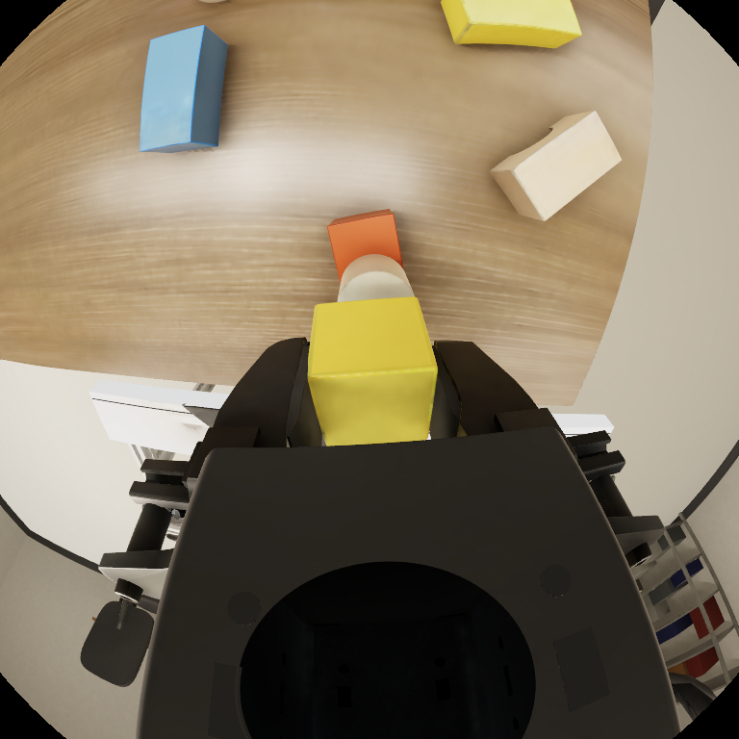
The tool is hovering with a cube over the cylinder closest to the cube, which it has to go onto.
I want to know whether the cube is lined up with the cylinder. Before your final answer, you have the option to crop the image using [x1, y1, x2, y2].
[220, 190, 470, 440]
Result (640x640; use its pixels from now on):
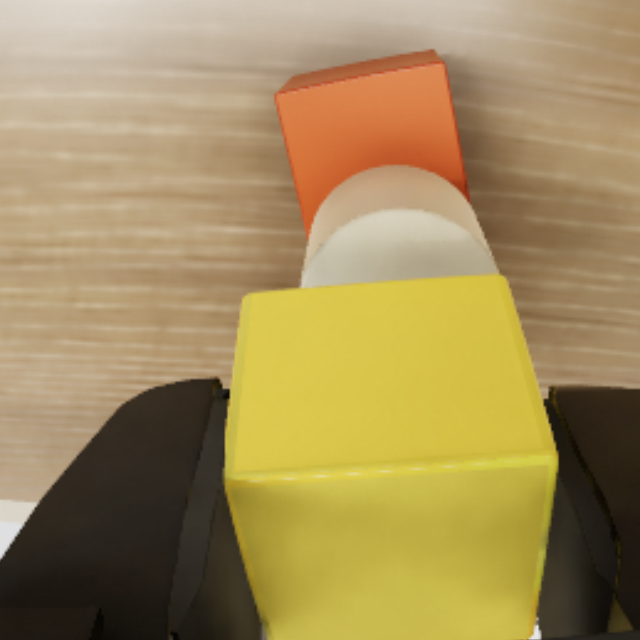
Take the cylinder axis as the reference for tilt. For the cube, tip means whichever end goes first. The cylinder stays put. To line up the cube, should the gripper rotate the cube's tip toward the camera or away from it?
Rotate the tip 13.2° away from the camera.
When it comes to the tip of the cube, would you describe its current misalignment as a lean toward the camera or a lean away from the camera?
Toward
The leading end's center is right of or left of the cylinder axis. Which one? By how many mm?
Left, 3.0 mm
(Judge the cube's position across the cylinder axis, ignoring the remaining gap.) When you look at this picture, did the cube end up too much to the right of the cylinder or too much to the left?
left
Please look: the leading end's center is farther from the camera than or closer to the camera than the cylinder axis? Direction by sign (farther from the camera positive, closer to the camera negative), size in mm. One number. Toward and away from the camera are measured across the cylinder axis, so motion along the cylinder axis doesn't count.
0.5
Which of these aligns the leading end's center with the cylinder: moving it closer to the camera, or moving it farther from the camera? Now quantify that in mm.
Closer, 0.5 mm
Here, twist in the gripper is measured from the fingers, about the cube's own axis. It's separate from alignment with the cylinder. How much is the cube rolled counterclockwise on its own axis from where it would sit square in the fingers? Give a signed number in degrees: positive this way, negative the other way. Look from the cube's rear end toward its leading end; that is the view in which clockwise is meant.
1.3
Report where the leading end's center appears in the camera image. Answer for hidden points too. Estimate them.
(381, 380)
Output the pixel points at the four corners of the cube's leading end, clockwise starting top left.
(240, 290), (507, 270), (499, 457), (277, 474)
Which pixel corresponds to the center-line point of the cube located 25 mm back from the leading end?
(393, 541)
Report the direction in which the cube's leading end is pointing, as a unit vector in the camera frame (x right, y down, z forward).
[-0.05, -0.71, 0.71]
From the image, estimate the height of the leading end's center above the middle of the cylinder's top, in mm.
21.6 mm
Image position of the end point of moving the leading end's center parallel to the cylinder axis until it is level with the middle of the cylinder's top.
(379, 314)
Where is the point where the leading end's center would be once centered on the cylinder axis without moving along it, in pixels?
(406, 375)
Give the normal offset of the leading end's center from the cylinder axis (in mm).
3.1 mm
